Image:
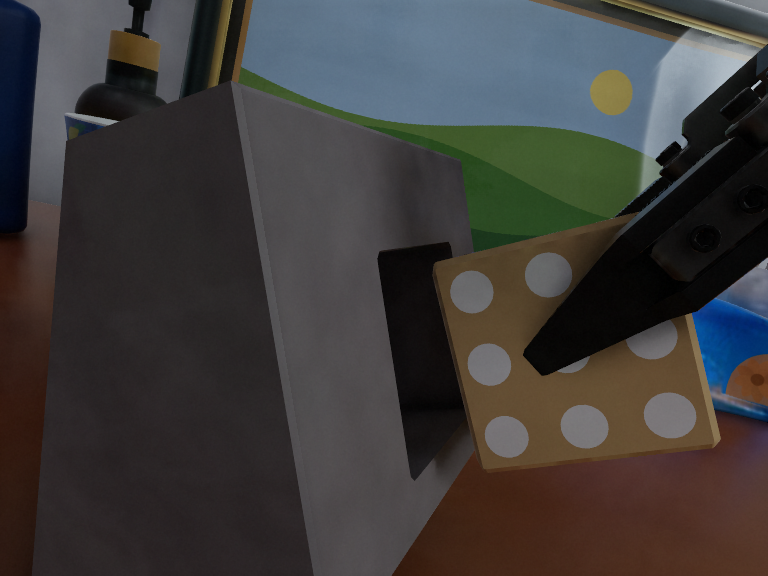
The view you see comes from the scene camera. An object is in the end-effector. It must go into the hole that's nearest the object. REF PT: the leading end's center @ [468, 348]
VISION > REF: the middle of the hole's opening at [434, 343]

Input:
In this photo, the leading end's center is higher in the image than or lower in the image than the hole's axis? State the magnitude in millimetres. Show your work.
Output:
Leading end at [468, 348], hole at [434, 343]
Gap along the axis ≈ 5.5 mm
Pushed straight in, it lands at [450, 349]
Its miss has a component of 7.1 px toward the bottom of the picture
Scale that way ≈ 3.56 px/mm
Offset = 7.1 / 3.56 = 2.0 mm
So: lower, 2.0 mm

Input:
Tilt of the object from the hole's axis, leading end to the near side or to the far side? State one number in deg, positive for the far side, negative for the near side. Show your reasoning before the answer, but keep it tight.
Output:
If it were straight, the object would be seen about 73° from end-on
It's seen about 79° from end-on
Its tail end leans 79 - 73 = 6° to the far side, so its leading end points to the near side
So: -6

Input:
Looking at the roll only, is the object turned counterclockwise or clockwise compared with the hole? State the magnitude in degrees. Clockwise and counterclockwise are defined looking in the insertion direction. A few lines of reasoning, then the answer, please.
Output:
Across its leading end, its midline runs from [447, 260] to [490, 436]
Matched to the hole, that would run from [447, 260] to [490, 436]
So it's rolled about 0°
So: 0 degrees

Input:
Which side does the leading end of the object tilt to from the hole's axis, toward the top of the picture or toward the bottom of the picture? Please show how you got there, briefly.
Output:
Leading end at [468, 348]
10 mm back along its center line: [503, 342]
If it were straight, that would be at [503, 346]
The difference has a component of 4.3 px toward the top of the picture
At about 3.57 px/mm, that's 4.3 / 3.57 = 1.2 mm
Its tail end leans asin(1.2 / 10) = 7° that way, so its leading end points toward the bottom of the picture
So: down

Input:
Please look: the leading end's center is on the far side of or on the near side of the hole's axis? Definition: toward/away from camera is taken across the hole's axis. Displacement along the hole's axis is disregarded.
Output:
far side
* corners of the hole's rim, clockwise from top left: [375, 251], [450, 241], [474, 407], [411, 484]
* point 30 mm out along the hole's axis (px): [547, 335]
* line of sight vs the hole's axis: 69 degrees
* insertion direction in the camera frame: [-0.89, 0.11, 0.43]
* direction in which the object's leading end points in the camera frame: [-0.92, 0.22, 0.31]
